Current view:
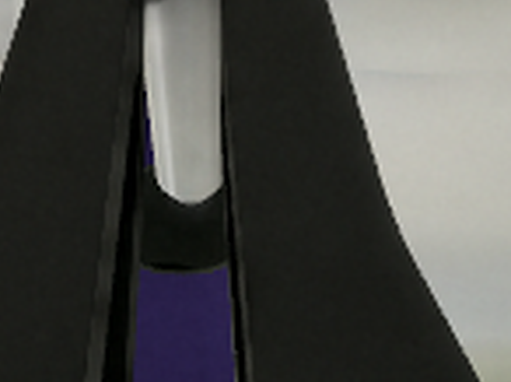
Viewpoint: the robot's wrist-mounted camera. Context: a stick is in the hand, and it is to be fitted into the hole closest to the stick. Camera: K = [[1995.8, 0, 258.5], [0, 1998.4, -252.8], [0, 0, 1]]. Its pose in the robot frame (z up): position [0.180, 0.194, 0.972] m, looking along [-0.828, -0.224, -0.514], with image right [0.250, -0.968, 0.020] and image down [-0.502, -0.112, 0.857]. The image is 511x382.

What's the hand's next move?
Swing the stick's tail end 7° right and 6° closer to the camera, pivoting on its leading end. Move the stick 1.7 mm farther from the camera. Then slide it straight in.
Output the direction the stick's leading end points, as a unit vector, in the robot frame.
[-0.96, -0.24, 0.12]
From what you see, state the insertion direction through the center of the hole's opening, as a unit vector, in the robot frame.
[-0.99, -0.15, 0.00]
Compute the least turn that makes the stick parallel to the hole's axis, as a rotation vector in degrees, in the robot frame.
[1, -7, -5]
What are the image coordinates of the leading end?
(191, 190)
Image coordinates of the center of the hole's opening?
(181, 217)
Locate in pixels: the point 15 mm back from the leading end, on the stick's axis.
(188, 104)
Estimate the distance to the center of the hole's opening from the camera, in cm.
18.2 cm
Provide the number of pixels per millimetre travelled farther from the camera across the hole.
11.0
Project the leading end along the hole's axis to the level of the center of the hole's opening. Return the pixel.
(181, 237)
